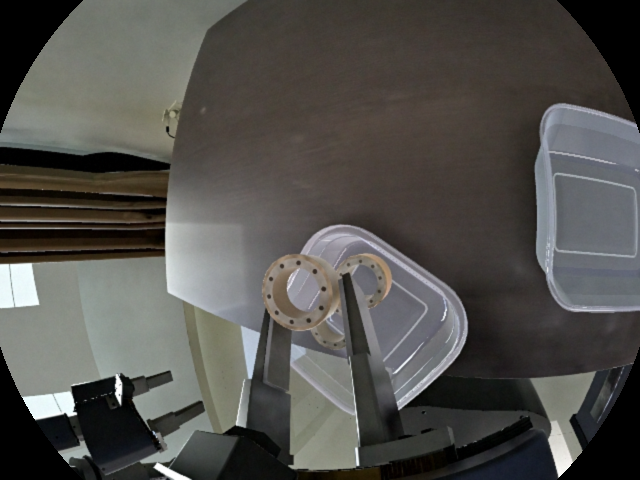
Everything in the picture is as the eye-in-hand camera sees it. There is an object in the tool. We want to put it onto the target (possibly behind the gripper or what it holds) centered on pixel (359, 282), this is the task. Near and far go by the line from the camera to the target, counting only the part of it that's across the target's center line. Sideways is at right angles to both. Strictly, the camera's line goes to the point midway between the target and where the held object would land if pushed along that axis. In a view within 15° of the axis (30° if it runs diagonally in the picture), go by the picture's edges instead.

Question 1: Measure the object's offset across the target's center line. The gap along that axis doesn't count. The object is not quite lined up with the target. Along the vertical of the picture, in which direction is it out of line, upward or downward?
Upward
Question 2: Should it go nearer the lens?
Yes
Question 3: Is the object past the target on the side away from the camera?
Yes
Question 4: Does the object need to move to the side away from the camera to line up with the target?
No
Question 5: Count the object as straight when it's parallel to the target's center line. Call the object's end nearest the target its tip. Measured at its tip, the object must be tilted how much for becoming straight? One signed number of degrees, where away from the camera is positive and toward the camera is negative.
-12°
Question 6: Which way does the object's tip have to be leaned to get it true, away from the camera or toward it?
Toward
